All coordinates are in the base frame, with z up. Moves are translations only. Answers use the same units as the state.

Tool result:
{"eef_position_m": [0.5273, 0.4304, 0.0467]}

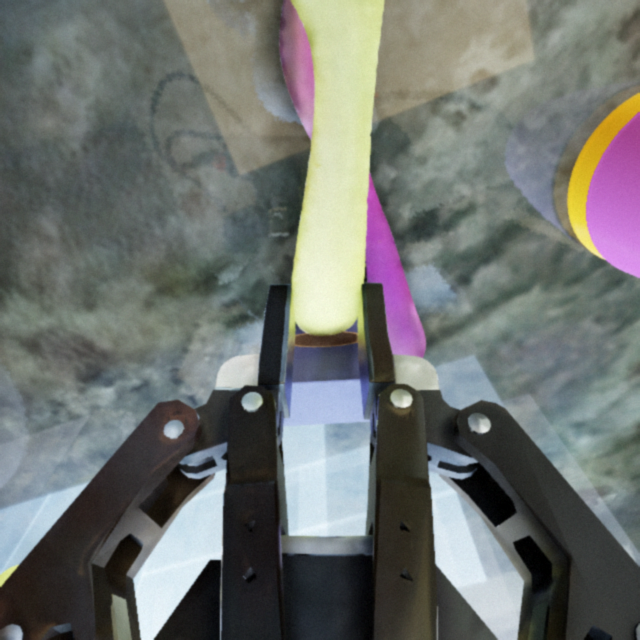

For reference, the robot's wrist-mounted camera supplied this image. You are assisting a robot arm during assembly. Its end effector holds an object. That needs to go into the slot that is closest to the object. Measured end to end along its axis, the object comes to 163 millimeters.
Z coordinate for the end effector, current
0.0467 m
